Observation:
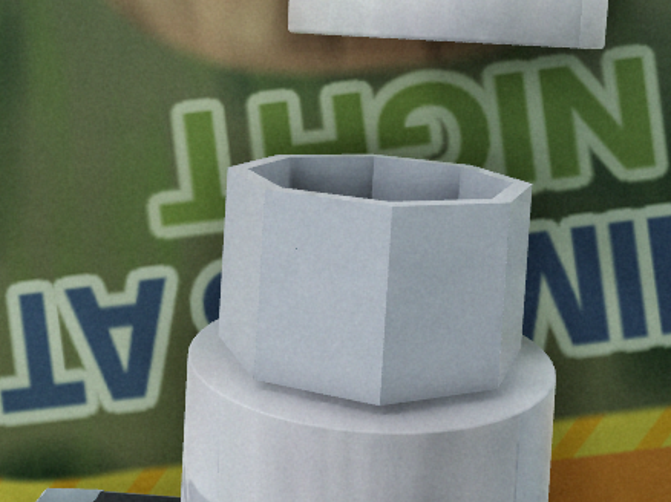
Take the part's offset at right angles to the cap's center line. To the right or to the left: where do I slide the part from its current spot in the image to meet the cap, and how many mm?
To the right, 4.7 mm
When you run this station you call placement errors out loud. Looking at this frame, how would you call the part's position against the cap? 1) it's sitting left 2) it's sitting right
1
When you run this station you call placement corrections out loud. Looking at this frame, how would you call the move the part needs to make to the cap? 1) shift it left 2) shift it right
2
